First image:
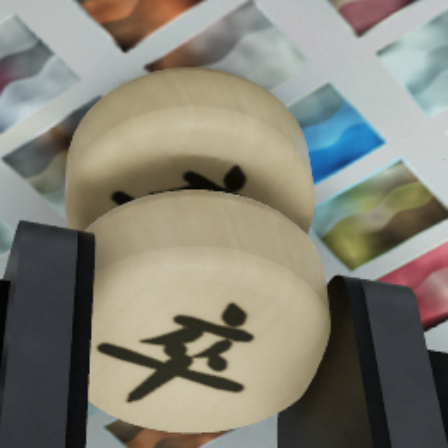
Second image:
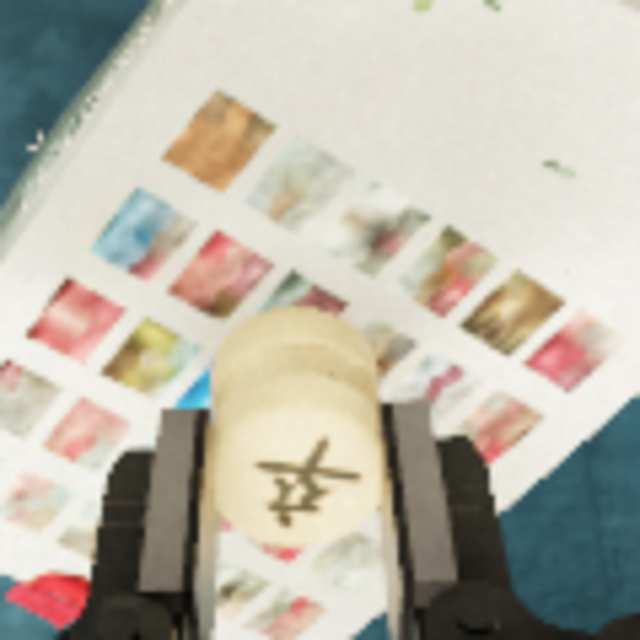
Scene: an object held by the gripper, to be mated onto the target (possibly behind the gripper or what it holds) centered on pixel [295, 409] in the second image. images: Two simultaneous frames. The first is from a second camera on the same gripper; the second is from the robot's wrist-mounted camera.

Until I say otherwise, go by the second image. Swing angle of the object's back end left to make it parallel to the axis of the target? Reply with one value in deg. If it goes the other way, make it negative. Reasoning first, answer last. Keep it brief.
Leading end at [296, 440]
10 mm back along its center line: [297, 483]
If it were straight, that would be at [297, 488]
The difference has a component of 0.1 px left
At about 7.21 px/mm, that's 0.1 / 7.21 = 0.0 mm
Its back end leans asin(0.0 / 10) = 0° that way
Answer: 0
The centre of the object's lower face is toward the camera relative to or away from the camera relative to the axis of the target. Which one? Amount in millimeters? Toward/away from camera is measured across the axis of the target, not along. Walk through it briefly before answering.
The second image: leading end at [296, 440], target at [295, 409]
The first image: leading end at [192, 274], target at [190, 219]
Let g be the gap along the axis, d the offset away from the second image's camera, and s the offset to the right in the second image
s ≈ 0.0 mm
In the second image it looks 4.4 mm out along the axis: 0.65 g + 0.76 d = 4.4
In the first image it looks 5.3 mm out along the axis: 0.66 g - 0.71 d - 0.23 s = 5.3
Solving: g = 7.4 mm, d = -0.6 mm
Answer: Toward, 0.6 mm
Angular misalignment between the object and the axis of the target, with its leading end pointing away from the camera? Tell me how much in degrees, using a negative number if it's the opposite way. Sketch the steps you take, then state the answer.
Leading end at [296, 440]
10 mm back along its center line: [297, 483]
If it were straight, that would be at [297, 488]
The difference has a component of 4.8 px toward the camera
At about 5.2 px/mm, that's 4.8 / 5.2 = 0.9 mm
Its back end leans asin(0.9 / 10) = 5° that way, so its leading end points away from the camera
Answer: 5
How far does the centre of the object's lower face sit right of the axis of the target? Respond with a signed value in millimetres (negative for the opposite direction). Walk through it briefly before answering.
Leading end at [296, 440], target at [295, 409]
Gap along the axis ≈ 7.4 mm
Pushed straight on, it lands at [295, 406]
Its miss has a component of 0.2 px left
Scale that way ≈ 6.72 px/mm
Offset = 0.2 / 6.72 = 0.0 mm
Answer: 0.0
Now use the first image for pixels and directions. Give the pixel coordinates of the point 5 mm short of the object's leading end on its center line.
[193, 315]
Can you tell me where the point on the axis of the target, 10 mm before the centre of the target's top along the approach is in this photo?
[194, 289]
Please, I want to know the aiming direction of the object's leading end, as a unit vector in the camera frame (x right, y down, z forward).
[-0.01, -0.62, 0.78]
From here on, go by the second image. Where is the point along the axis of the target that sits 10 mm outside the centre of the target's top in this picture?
[296, 455]
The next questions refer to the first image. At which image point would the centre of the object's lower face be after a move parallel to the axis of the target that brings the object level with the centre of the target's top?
[189, 223]
